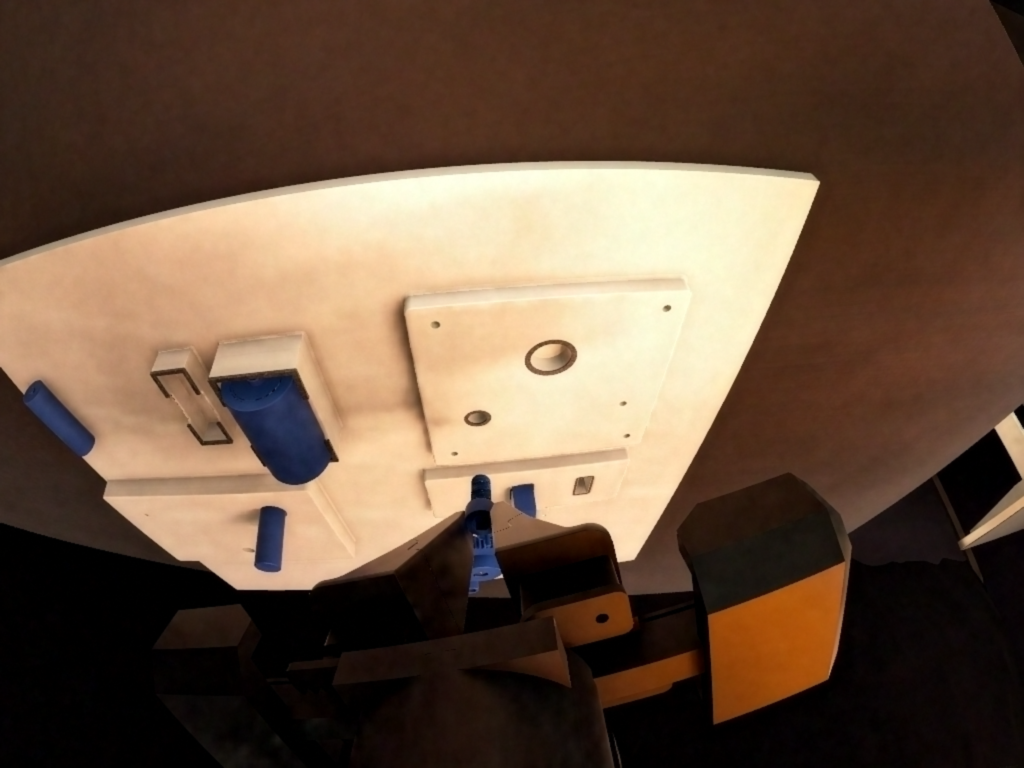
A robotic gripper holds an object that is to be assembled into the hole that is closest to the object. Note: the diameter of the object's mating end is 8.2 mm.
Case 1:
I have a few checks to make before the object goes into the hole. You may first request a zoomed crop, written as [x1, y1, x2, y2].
[340, 360, 560, 580]
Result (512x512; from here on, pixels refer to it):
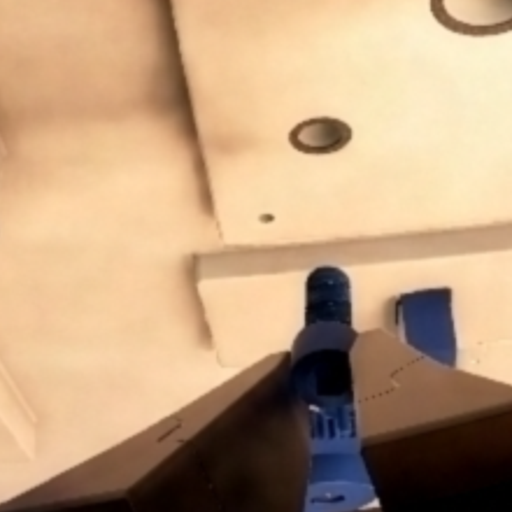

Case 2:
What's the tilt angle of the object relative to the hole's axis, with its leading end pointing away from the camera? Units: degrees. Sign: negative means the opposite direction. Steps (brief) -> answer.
If it were straight, the object would be seen about 61° from end-on
It's seen about 34° from end-on
Its back end leans 61 - 34 = 27° nearer to the camera, so its leading end points further from the camera
Answer: 27

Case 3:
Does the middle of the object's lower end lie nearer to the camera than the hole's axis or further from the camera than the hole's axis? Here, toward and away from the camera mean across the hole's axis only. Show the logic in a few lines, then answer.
Leading end at (327, 282), hole at (320, 136)
Gap along the axis ≈ 34.4 mm
Pushed straight in, it lands at (312, 130)
Its miss has a component of 7.3 px nearer to the camera
Scale that way ≈ 2.96 px/mm
Offset = 7.3 / 2.96 = 2.5 mm
Answer: nearer

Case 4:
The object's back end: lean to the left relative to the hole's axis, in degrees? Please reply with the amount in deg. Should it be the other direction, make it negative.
3

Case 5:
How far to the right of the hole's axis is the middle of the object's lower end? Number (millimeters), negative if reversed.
-1.5

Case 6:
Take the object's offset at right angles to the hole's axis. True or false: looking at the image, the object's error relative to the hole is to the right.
False

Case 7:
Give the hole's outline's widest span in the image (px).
44 px

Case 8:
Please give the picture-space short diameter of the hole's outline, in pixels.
26 px

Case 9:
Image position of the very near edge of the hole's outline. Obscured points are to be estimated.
(319, 123)

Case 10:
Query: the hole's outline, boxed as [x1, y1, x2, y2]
[298, 123, 342, 149]

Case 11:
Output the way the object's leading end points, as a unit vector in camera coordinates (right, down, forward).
[-0.05, -0.40, 0.91]

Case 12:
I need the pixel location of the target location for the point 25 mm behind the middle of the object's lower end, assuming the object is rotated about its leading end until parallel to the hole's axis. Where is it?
(341, 409)
